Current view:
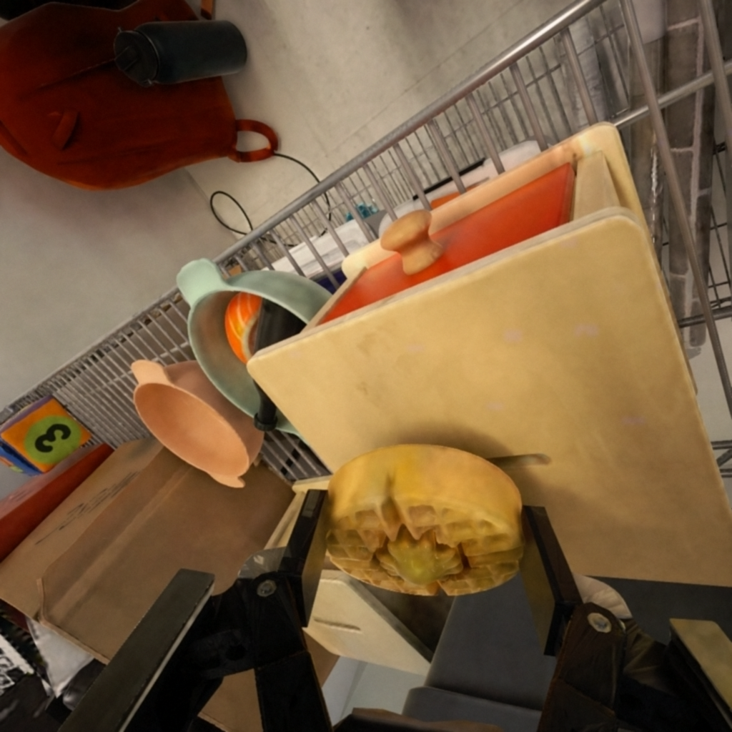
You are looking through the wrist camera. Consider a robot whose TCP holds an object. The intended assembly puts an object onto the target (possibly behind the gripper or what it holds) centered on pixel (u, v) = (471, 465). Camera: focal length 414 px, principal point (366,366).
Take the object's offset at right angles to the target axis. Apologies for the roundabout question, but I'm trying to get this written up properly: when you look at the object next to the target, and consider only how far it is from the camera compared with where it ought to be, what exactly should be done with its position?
Move it closer to the camera
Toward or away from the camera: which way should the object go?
Toward the camera
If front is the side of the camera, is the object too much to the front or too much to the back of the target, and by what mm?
Too much to the back, 10 mm.
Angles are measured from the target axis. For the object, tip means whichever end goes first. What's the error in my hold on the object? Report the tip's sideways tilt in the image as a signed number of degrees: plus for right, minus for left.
-15°
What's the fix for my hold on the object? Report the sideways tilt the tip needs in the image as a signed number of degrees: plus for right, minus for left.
15°
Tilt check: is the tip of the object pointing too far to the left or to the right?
left
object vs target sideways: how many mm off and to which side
15 mm, left
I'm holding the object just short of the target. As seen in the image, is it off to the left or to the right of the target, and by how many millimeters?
To the left, 15 mm
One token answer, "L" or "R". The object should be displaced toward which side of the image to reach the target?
R
